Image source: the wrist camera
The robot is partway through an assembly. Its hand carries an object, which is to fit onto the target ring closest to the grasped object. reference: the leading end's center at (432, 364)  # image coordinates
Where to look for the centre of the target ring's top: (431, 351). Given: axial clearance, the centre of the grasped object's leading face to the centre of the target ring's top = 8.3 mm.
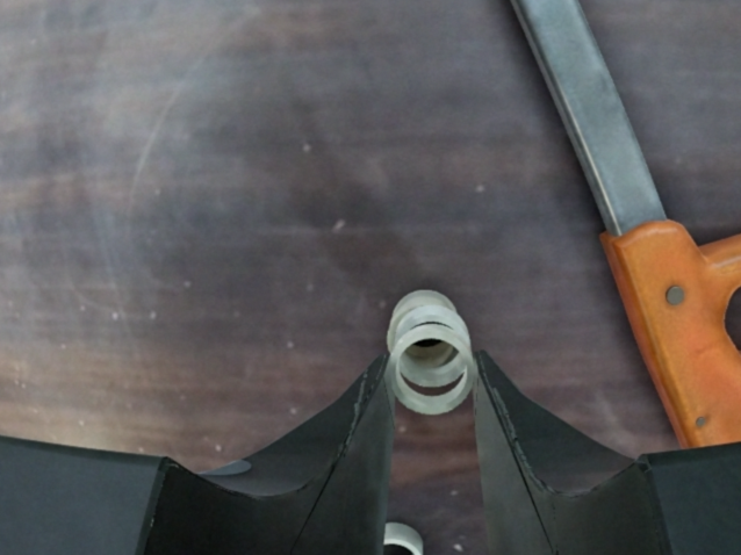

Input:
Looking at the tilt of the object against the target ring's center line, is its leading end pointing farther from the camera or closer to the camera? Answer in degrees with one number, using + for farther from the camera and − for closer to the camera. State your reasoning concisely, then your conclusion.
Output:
If it were straight, the object would be seen about 21° from end-on
It's seen about 12° from end-on
Its rear end leans 21 - 12 = 9° closer to the camera, so its leading end points farther from the camera
Answer: +9
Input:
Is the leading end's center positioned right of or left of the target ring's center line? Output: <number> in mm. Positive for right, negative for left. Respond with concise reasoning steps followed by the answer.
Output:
Leading end at (432, 364), target ring at (431, 351)
Gap along the axis ≈ 8.3 mm
Pushed straight on, it lands at (432, 353)
Its miss has a component of 0.2 px right
Scale that way ≈ 3.7 px/mm
Offset = 0.2 / 3.7 = 0.1 mm
Answer: +0.1
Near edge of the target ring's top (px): (431, 313)
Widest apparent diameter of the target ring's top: 78 px
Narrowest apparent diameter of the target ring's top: 73 px
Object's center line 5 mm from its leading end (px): (431, 368)
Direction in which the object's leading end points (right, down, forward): [0.04, -0.02, 1.00]
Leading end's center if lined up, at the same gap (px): (431, 362)
